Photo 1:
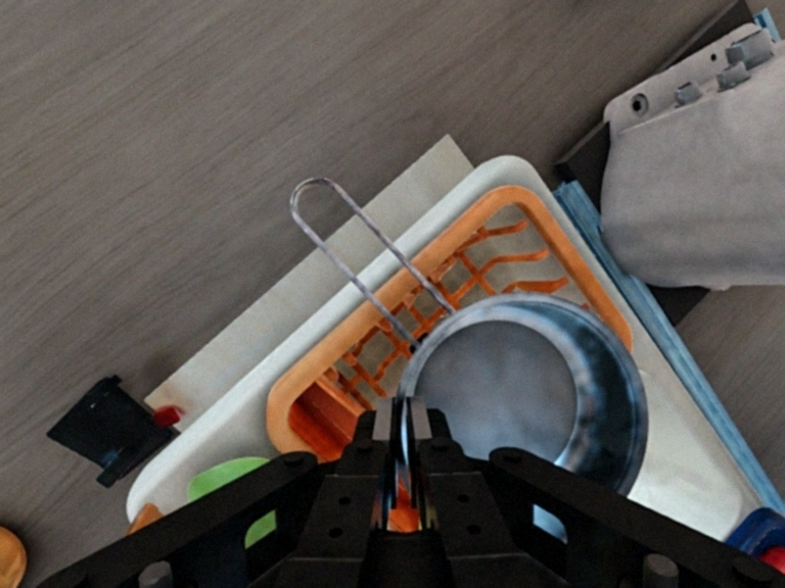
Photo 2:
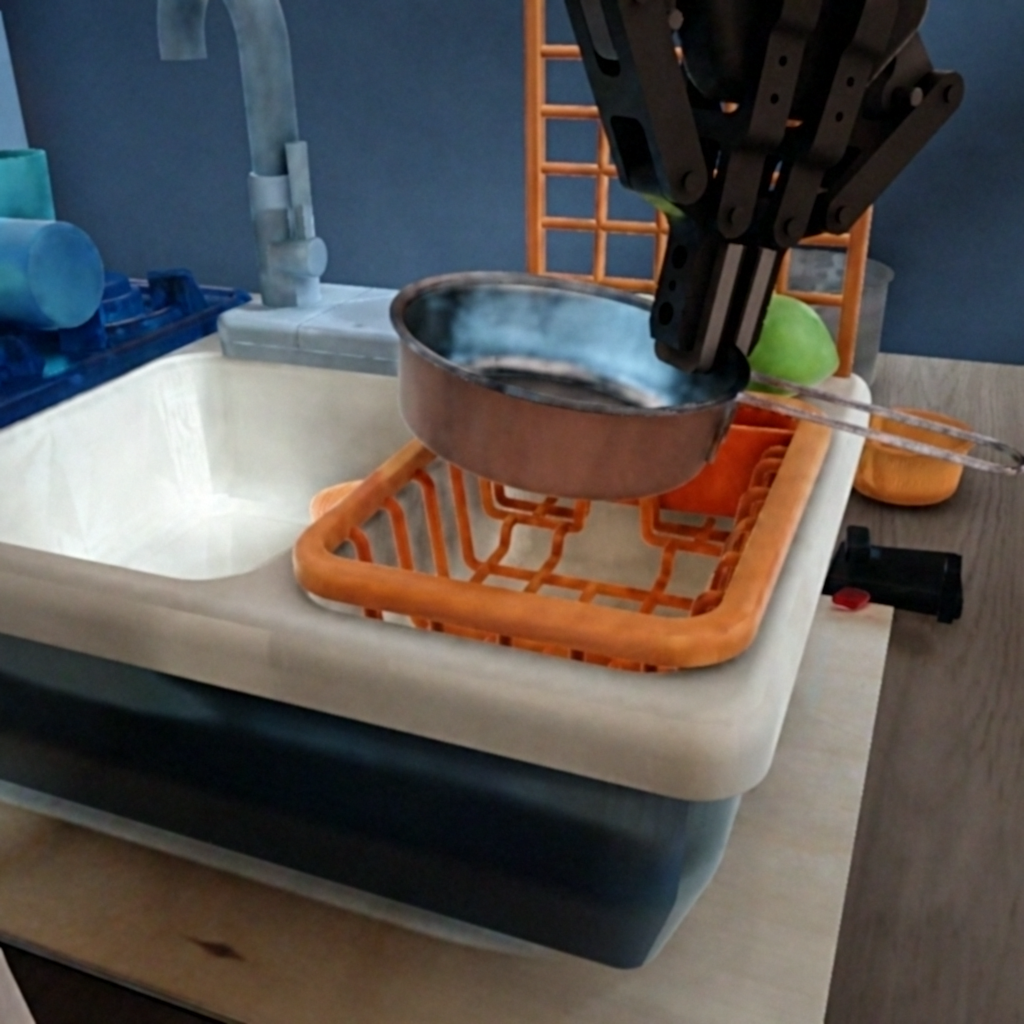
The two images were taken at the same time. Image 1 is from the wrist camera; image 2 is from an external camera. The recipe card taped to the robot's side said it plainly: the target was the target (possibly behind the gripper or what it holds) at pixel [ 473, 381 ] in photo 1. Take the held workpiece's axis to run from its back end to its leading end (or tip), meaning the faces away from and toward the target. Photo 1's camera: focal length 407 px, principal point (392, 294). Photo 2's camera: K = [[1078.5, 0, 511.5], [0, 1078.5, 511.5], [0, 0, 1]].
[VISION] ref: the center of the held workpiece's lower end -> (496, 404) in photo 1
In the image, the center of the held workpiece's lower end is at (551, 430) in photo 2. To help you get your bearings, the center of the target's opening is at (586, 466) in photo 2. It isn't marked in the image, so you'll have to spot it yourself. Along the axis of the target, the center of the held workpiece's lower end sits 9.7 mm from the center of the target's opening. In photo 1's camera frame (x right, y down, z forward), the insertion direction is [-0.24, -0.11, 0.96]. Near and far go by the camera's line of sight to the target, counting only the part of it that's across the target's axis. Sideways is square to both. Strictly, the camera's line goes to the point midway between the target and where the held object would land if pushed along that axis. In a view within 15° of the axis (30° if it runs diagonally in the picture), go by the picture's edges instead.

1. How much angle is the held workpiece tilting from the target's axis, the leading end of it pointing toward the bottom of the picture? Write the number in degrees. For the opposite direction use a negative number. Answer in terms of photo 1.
+1

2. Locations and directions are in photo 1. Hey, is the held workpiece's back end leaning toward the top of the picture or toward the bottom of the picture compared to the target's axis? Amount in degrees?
up, 1°

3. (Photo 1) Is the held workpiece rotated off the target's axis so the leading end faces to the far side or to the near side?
far side

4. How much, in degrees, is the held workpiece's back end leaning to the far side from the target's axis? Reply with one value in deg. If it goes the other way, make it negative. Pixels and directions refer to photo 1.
-11

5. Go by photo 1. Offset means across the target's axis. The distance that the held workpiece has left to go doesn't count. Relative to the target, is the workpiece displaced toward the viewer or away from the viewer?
Away from the viewer

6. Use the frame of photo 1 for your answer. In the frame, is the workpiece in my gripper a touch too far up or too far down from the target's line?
down
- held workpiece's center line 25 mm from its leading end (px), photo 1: (520, 421)
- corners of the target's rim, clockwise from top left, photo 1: (273, 418), (518, 189), (634, 350), (430, 562)
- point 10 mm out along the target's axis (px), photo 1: (483, 388)
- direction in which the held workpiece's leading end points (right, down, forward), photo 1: [-0.11, 0.02, 0.99]
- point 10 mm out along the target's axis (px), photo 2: (587, 434)
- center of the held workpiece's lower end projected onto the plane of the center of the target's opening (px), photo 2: (551, 461)
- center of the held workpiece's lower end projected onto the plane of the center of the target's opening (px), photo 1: (486, 397)
